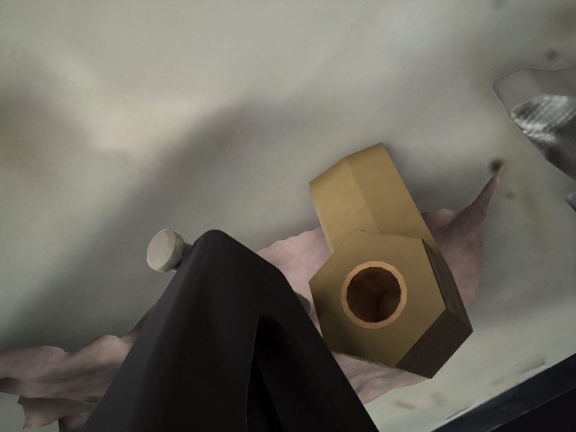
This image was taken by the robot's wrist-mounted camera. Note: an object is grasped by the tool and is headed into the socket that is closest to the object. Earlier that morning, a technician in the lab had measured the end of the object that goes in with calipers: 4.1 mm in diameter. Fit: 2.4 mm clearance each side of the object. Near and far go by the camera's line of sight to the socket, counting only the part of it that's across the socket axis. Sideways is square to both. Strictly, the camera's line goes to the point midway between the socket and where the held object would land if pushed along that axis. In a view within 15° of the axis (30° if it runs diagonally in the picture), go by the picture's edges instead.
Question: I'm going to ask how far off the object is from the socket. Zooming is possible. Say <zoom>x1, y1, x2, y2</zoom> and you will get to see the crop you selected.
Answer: <zoom>180, 140, 460, 420</zoom>
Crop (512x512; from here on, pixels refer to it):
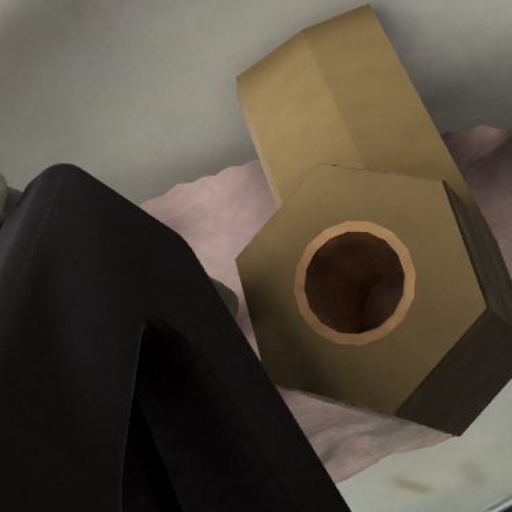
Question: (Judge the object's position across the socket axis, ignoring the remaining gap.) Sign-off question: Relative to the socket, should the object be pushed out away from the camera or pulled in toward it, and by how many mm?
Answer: In toward the camera, 8.6 mm
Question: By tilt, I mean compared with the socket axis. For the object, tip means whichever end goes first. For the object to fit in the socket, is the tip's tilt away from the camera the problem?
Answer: No
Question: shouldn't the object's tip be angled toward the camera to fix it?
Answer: no
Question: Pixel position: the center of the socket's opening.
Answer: (353, 281)
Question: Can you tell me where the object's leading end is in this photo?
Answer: (223, 308)
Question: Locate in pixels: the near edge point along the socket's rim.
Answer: (399, 304)
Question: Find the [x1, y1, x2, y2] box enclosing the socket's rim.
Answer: [304, 231, 404, 333]
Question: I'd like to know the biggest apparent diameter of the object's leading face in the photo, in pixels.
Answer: 46 px
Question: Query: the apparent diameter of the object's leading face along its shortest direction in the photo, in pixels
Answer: 33 px
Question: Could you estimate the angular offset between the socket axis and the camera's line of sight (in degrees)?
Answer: 20 degrees
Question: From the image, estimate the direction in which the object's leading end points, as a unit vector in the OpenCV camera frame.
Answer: [0.64, 0.37, 0.67]
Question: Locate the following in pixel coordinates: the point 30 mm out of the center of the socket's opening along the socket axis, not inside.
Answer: (211, 191)
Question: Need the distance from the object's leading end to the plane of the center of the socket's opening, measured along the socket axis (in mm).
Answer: 2.9 mm
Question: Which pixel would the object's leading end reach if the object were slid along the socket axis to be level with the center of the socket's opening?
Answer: (236, 314)
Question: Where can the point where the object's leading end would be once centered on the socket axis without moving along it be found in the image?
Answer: (343, 275)
